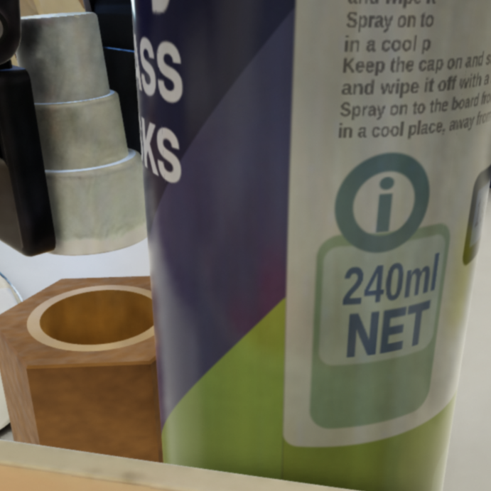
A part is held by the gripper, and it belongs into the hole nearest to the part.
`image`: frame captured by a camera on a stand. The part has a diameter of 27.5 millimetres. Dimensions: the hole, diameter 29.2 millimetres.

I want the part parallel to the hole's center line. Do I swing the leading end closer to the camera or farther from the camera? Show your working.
Leading end at (93, 235)
30 mm back along its center line: (71, 101)
If it were straight, that would be at (77, 102)
The difference has a component of 1.3 px farther from the camera
At about 0.93 px/mm, that's 1.3 / 0.93 = 1.4 mm
Its back end leans asin(1.4 / 30) = 3° that way, so its leading end points closer to the camera
So: farther

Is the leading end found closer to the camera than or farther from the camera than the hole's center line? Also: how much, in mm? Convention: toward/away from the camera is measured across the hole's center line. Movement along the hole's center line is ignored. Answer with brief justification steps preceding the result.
Leading end at (93, 235), hole at (100, 315)
Gap along the axis ≈ 20.8 mm
Pushed straight in, it lands at (102, 315)
Its miss has a component of 0.5 px closer to the camera
Scale that way ≈ 1.83 px/mm
Offset = 0.5 / 1.83 = 0.3 mm
So: 0.3 mm closer
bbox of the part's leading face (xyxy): [32, 217, 152, 256]
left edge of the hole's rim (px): (39, 322)
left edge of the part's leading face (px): (32, 243)
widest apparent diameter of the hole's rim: 121 px
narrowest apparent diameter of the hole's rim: 53 px
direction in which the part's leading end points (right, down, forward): [0.06, 0.89, 0.45]
